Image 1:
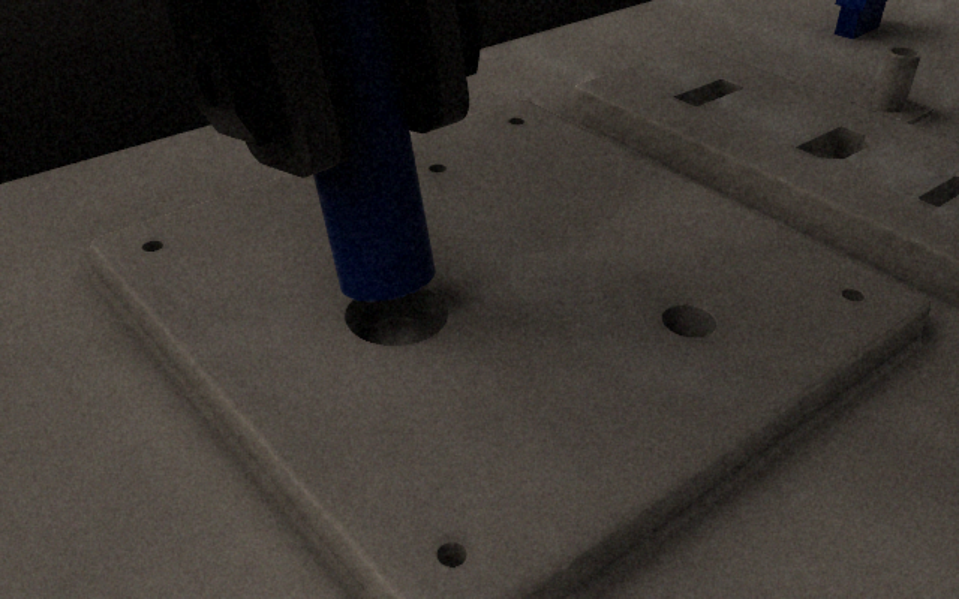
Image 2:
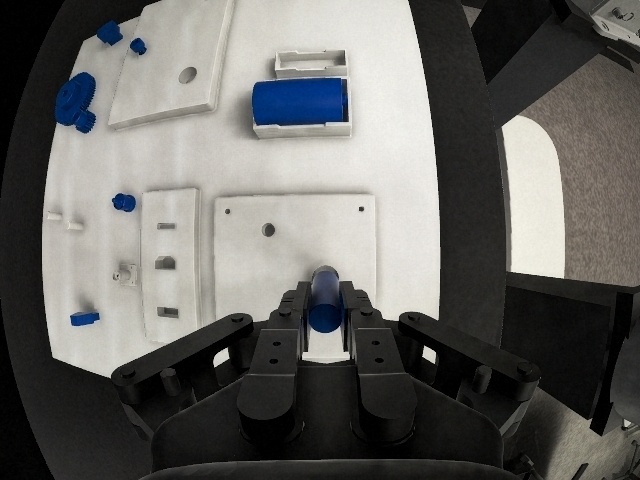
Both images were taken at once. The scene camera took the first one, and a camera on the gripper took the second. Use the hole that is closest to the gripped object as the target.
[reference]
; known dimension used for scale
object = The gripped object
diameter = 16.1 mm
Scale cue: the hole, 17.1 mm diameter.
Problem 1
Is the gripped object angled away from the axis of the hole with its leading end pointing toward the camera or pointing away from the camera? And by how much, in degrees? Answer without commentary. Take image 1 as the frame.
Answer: 11° toward
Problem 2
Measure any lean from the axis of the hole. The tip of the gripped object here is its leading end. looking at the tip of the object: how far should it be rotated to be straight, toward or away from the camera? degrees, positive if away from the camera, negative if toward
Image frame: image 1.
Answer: +11°
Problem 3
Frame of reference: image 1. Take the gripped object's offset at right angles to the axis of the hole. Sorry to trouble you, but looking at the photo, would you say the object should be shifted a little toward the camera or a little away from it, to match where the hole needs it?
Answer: toward
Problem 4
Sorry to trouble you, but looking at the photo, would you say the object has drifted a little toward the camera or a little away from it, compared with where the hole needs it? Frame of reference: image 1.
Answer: away
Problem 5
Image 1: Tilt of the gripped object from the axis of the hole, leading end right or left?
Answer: Right
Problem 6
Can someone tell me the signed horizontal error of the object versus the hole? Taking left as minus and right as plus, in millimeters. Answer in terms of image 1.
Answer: -1 mm
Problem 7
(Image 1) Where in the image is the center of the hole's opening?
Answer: (396, 313)
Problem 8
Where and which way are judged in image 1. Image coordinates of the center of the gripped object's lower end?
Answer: (388, 281)
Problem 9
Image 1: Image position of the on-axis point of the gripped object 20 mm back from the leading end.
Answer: (364, 167)
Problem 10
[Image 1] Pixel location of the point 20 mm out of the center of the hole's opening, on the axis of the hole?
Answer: (392, 211)
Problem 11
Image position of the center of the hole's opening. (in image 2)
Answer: (325, 278)
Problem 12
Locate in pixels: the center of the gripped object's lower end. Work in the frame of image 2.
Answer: (325, 282)
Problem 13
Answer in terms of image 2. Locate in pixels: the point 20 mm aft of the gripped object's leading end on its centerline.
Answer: (325, 295)
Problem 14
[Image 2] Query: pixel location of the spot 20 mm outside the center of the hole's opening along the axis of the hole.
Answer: (324, 282)
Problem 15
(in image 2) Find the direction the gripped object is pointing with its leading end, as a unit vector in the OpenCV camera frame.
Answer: [0.02, -0.21, 0.98]
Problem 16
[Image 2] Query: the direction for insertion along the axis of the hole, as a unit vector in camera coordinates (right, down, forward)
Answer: [0.04, 0.03, 1.00]
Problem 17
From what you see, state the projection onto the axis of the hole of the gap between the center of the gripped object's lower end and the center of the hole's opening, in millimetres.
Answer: 6
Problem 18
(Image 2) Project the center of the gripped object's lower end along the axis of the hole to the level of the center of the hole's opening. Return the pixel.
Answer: (325, 281)
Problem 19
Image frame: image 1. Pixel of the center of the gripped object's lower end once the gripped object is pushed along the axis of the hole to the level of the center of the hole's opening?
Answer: (389, 308)
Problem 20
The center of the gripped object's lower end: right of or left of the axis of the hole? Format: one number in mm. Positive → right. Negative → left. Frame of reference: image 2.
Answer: 0
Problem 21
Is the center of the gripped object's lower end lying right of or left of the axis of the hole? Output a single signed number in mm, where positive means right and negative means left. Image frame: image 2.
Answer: 0
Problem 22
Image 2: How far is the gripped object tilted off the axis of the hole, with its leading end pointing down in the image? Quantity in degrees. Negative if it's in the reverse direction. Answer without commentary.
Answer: -14
